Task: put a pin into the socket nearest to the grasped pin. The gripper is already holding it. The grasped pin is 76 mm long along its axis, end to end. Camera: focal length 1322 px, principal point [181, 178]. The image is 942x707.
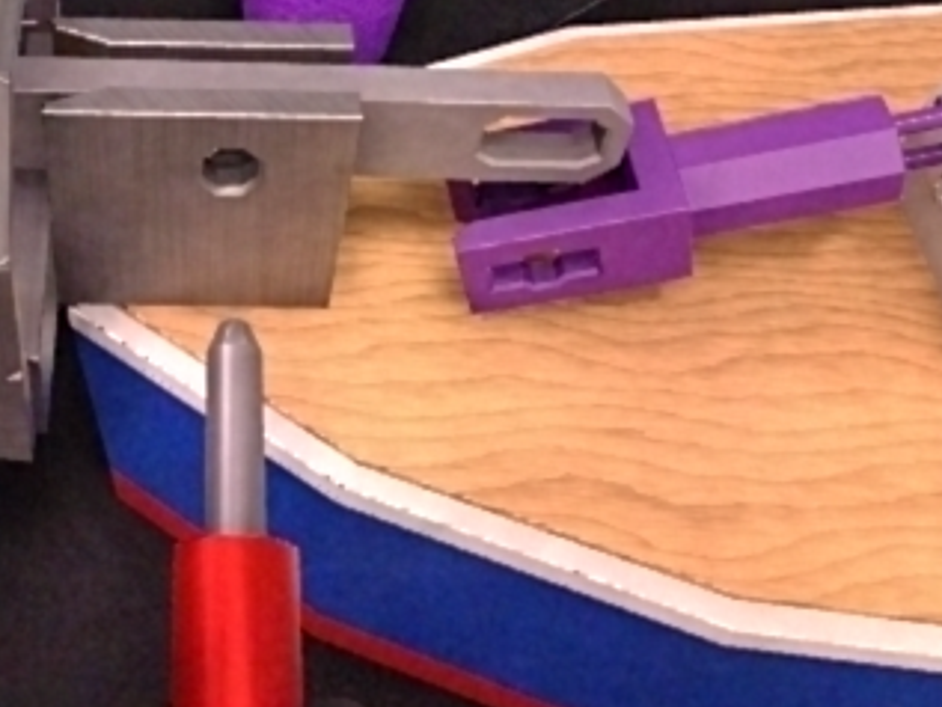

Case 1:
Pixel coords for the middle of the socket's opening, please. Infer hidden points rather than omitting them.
[231, 171]

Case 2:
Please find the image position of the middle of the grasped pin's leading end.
[234, 323]

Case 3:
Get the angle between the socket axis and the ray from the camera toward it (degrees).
49°

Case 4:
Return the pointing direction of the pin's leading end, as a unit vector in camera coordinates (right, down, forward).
[0.02, -0.85, 0.53]

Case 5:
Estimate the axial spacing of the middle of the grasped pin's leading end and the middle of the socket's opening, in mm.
32.1 mm

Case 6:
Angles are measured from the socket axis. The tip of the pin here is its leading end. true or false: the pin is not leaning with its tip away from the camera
true

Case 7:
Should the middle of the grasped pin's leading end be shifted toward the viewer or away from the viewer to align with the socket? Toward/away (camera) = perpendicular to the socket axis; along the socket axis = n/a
away

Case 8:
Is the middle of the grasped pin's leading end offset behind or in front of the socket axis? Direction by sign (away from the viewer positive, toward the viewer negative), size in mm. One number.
-3.0

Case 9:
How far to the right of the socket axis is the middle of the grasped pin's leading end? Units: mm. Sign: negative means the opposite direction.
0.0
